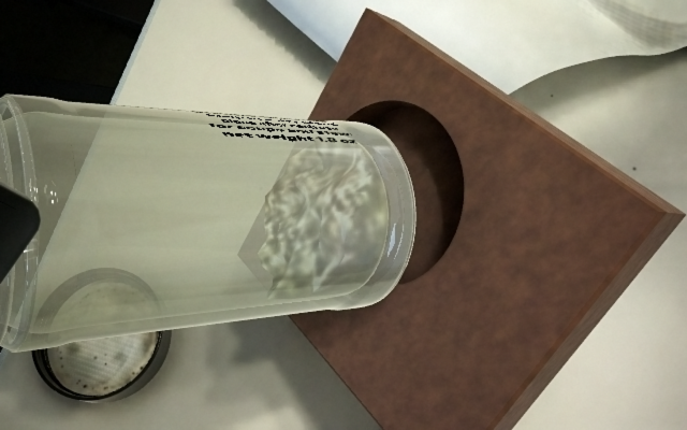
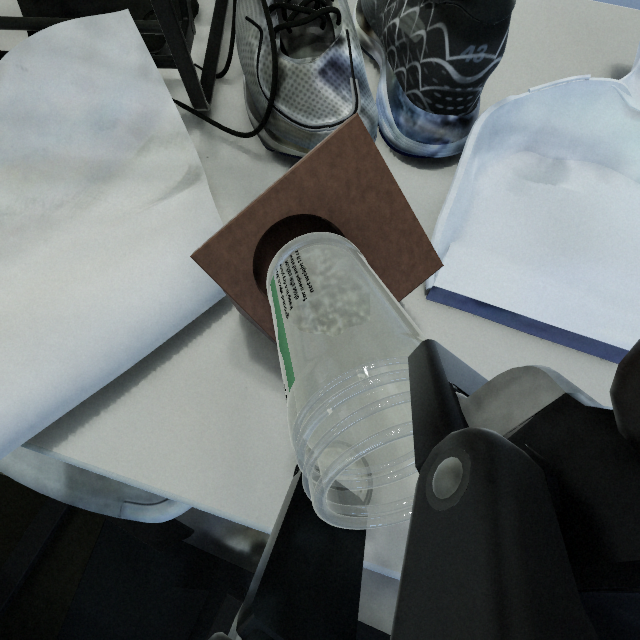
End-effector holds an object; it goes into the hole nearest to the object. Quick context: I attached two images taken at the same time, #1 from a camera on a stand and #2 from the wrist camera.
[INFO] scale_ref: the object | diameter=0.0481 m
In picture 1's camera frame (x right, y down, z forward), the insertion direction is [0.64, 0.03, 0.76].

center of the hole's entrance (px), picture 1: (382, 193)
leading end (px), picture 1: (357, 214)
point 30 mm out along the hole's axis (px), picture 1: (305, 186)
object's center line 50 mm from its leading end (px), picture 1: (175, 219)
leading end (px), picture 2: (316, 279)
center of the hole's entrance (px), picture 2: (304, 267)
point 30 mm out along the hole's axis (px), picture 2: (318, 282)
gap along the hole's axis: 6.3 mm
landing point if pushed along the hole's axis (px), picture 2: (313, 276)
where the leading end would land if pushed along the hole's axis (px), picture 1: (371, 215)

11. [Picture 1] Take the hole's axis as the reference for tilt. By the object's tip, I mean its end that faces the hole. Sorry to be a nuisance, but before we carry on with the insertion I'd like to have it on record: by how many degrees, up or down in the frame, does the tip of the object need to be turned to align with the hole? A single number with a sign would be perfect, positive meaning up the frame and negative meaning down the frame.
-3.7°

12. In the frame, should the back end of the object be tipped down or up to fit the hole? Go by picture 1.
up

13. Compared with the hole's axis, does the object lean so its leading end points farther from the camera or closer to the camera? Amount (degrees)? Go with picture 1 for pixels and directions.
closer, 13.3°

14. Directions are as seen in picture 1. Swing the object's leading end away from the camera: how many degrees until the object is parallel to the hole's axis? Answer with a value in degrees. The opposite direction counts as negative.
13.3

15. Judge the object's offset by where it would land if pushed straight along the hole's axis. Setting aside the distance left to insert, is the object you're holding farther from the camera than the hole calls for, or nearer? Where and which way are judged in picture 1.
Farther

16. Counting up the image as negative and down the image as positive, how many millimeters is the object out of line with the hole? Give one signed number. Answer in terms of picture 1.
+6.1 mm

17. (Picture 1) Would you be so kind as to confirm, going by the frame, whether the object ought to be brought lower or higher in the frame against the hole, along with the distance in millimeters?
Higher, 6.1 mm

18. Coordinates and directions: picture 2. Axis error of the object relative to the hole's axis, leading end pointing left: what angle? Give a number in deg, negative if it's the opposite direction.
-0.9
